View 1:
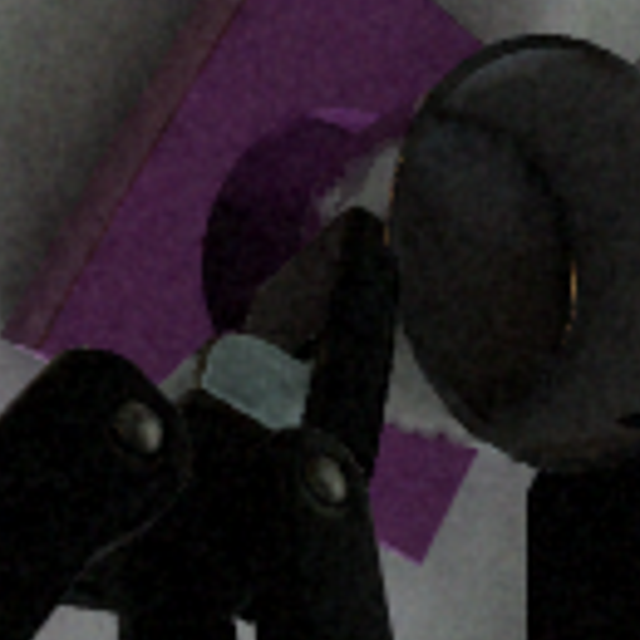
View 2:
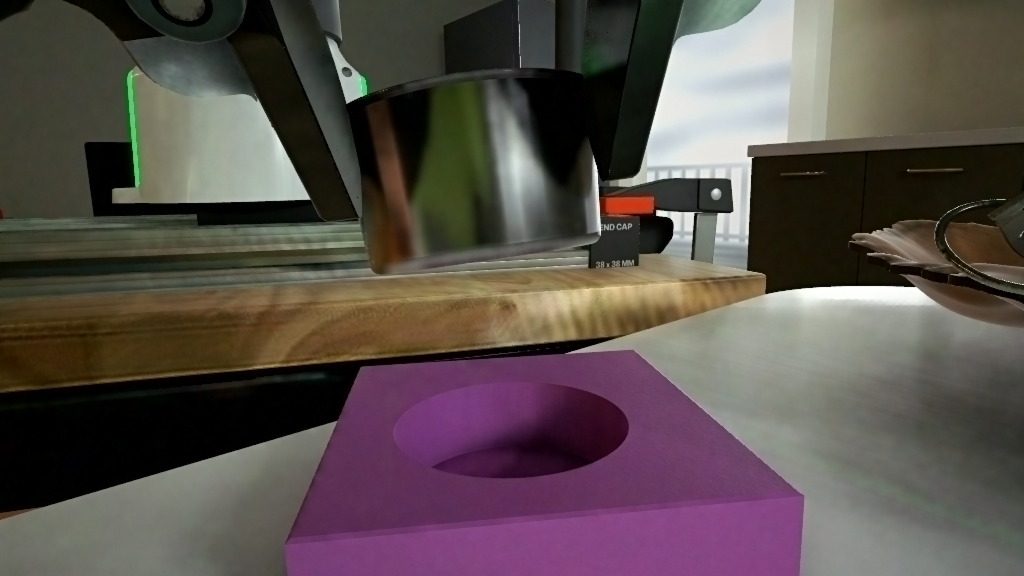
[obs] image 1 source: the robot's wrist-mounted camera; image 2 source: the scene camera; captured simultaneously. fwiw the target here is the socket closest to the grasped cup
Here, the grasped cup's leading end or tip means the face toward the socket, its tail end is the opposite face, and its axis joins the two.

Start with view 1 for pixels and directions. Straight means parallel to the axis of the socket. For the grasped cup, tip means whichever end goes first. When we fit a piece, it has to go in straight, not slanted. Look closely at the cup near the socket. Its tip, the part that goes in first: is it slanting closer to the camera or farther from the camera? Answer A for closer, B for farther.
B
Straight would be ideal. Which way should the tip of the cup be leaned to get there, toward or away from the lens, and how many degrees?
Toward the lens, 2°
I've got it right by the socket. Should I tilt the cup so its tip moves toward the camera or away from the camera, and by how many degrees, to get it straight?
Tip toward the camera, 2°
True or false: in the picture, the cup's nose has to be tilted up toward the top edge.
True
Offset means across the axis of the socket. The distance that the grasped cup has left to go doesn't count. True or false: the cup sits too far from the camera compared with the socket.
False
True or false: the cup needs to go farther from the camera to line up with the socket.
True
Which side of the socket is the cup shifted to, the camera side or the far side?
The camera side, 5 mm.
